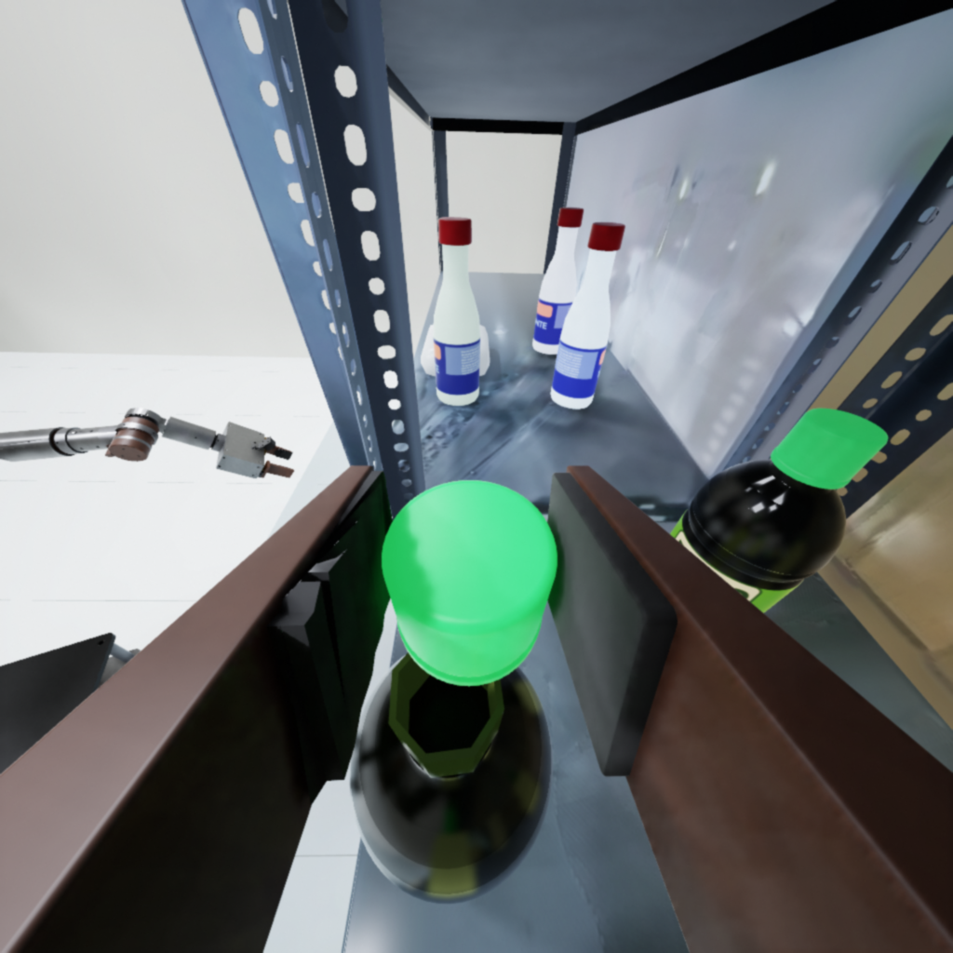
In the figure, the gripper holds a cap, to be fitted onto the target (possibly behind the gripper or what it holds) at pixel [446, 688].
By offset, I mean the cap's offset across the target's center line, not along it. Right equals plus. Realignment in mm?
-5.5 mm

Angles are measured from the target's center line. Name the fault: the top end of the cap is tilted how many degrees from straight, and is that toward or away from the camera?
3.3 degrees toward the camera

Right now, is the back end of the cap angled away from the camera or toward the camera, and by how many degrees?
Toward the camera, 3.3 degrees

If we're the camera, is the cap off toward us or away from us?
away from us

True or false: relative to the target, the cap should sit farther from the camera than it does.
False
